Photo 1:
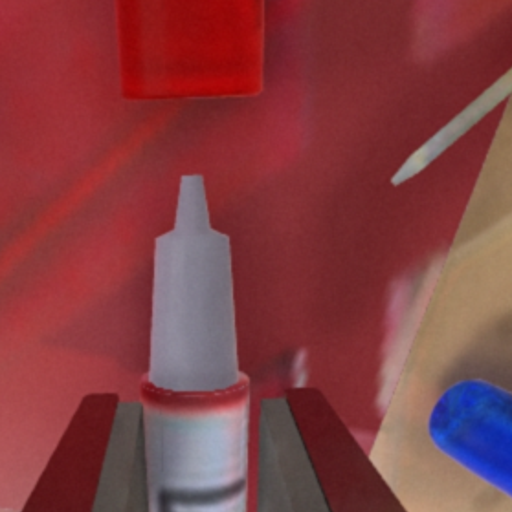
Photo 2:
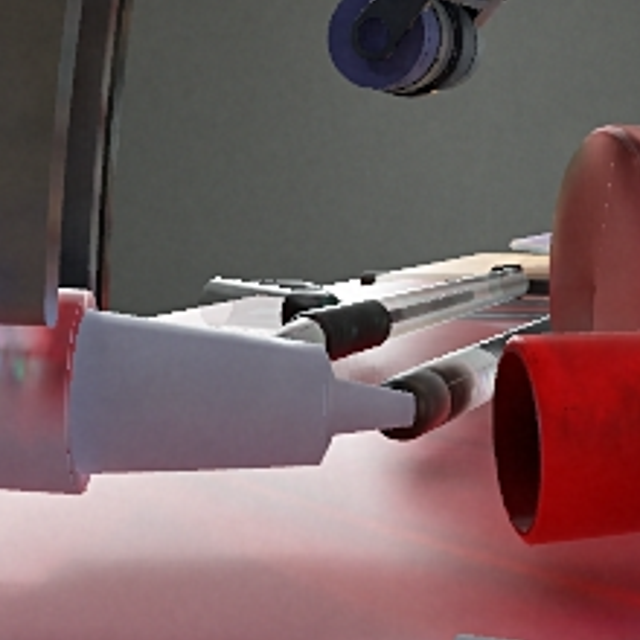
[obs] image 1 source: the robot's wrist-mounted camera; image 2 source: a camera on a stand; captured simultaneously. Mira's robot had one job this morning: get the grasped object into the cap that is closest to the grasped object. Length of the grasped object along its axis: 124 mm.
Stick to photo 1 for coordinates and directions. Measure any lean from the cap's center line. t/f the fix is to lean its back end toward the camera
false

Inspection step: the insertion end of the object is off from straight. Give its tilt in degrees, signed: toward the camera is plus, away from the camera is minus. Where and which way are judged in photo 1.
-5°

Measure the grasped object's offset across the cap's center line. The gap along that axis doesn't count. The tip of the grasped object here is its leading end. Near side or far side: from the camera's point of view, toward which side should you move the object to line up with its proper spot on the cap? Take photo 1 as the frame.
Far side
